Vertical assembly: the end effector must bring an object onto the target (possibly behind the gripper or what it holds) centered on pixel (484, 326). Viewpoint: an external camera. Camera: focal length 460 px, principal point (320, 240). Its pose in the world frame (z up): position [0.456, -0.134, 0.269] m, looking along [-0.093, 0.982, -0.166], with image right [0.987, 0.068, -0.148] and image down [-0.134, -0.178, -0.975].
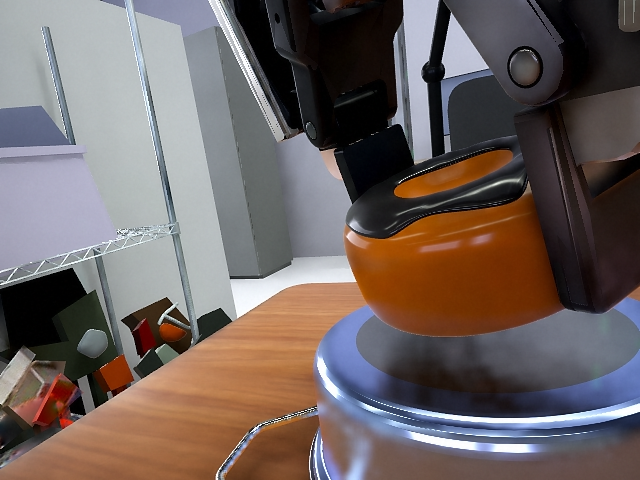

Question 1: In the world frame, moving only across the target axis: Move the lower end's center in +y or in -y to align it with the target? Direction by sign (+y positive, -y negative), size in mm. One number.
1.2

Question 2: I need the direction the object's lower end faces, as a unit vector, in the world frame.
[0.22, 0.13, -0.97]

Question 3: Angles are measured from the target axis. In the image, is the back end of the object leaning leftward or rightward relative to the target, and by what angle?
Leftward, 11°

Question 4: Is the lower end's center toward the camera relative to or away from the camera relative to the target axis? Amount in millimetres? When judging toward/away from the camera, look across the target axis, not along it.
toward, 0.9 mm

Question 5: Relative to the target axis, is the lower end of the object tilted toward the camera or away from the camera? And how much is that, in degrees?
away, 10°

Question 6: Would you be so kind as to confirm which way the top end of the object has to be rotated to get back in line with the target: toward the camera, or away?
Away

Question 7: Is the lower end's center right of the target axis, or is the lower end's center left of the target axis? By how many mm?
right, 1.1 mm

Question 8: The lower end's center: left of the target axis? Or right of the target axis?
right

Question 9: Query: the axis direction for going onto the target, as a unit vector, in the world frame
[0.00, 0.00, -1.00]

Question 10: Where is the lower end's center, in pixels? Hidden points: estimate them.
(484, 271)

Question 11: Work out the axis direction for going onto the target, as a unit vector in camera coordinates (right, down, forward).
[0.15, 0.97, 0.17]

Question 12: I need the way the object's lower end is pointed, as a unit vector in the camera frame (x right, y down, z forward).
[0.37, 0.89, 0.27]

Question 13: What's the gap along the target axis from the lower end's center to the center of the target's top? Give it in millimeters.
14.8 mm

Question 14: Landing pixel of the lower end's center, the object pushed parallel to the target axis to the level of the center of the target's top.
(489, 328)

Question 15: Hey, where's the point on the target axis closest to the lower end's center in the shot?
(479, 270)
